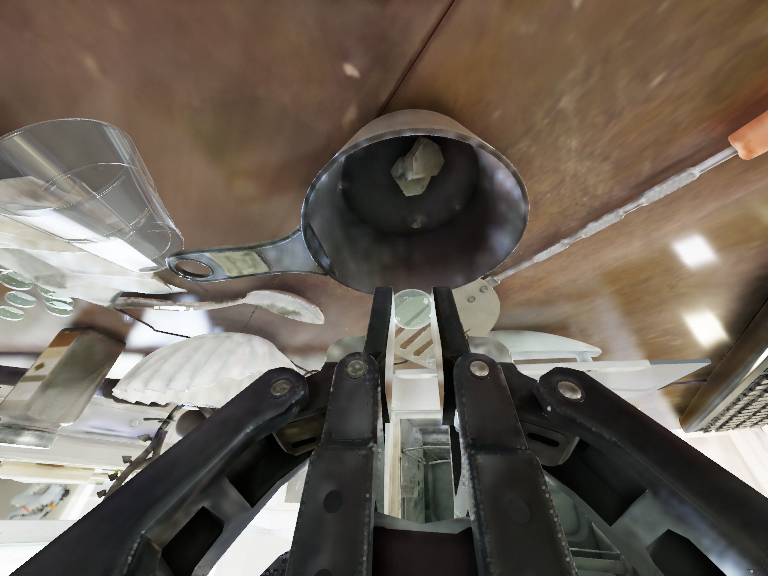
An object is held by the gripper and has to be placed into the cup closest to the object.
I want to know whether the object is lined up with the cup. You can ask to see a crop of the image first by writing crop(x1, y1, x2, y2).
crop(230, 0, 610, 380)
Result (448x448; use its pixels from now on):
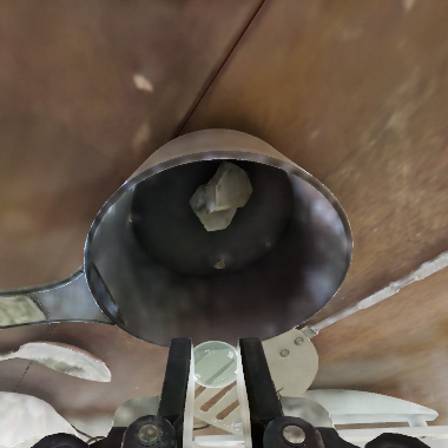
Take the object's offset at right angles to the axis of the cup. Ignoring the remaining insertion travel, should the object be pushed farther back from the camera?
No.
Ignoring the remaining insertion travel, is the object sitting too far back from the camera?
Yes.
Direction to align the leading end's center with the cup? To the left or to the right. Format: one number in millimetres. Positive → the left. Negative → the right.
0
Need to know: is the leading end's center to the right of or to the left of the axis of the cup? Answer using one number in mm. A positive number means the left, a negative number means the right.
0
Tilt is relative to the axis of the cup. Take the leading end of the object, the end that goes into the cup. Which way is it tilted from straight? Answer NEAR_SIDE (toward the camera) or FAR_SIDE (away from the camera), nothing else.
FAR_SIDE
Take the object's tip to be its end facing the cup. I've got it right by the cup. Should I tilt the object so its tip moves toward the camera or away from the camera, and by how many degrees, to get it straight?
Tip toward the camera, 15°
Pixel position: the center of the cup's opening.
(213, 283)
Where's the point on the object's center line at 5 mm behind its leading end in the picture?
(214, 368)
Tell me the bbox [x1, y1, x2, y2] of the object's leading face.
[188, 338, 240, 376]
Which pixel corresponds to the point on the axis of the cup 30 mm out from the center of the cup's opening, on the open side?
(214, 355)
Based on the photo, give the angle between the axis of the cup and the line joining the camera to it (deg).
44
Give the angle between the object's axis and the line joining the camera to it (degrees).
42
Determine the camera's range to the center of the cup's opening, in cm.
11.5 cm
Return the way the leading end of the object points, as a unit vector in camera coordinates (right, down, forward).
[0.06, -0.62, 0.78]
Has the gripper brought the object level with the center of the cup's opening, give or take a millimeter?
no
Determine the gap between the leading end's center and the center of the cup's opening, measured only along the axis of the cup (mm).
20
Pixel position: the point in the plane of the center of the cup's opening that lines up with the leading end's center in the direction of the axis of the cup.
(213, 314)
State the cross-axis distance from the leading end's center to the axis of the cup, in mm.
16
